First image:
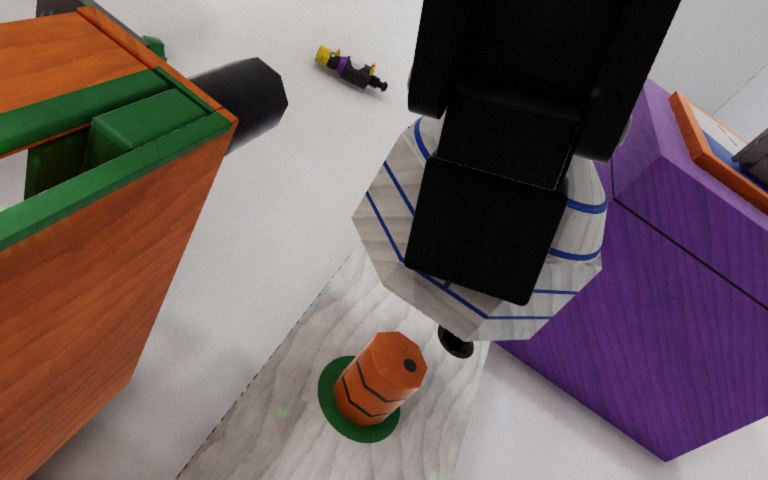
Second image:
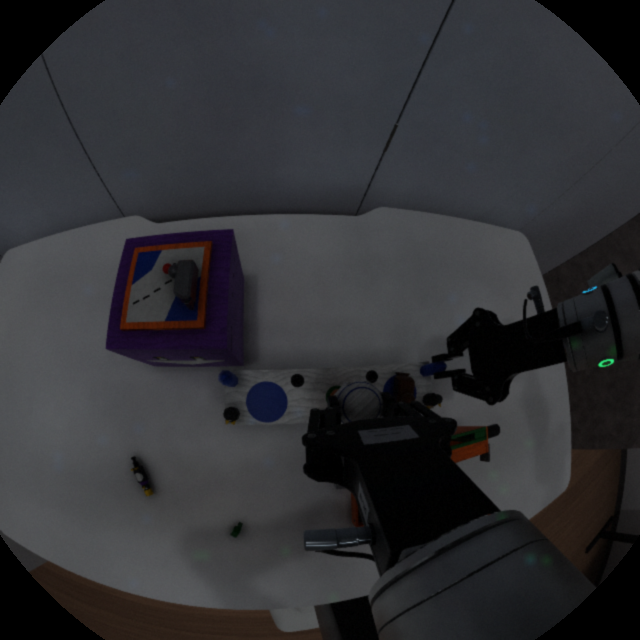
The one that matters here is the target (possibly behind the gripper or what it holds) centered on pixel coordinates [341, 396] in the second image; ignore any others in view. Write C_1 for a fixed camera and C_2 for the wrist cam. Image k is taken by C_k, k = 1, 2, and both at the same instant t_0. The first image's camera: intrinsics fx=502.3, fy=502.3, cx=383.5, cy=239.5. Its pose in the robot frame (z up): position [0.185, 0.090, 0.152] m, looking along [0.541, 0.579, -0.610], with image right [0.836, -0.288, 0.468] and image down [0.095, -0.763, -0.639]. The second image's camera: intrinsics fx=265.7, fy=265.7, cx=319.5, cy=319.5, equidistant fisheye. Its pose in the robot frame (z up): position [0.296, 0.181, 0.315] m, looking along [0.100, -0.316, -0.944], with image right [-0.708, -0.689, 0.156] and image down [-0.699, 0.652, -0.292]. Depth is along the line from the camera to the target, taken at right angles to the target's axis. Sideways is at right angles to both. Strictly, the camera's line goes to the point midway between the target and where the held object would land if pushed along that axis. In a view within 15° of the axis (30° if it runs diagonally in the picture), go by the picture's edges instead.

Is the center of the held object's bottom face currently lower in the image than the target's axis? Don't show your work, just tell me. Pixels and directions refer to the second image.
Yes
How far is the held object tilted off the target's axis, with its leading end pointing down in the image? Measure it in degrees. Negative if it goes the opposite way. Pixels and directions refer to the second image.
-2.5
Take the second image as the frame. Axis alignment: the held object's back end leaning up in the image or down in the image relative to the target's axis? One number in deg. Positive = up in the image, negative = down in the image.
-2.5
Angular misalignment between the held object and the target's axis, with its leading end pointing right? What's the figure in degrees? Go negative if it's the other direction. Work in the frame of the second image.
4.8
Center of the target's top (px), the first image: [400, 357]
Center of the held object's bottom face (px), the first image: [448, 258]
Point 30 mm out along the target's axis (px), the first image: [473, 282]
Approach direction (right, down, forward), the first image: [-0.47, 0.64, 0.61]
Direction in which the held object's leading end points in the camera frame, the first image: [-0.46, 0.70, 0.54]
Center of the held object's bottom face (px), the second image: [355, 404]
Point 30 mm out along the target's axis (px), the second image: [350, 395]
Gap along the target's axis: 33.0 mm
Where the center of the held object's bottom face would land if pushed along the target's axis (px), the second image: [345, 403]
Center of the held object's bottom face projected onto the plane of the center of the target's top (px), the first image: [369, 347]
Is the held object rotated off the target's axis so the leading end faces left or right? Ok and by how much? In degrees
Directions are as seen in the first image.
3.2° right
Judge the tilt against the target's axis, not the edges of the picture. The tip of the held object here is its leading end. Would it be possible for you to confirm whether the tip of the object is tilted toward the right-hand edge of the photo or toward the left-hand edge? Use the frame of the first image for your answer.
It is tilted toward the right-hand edge.
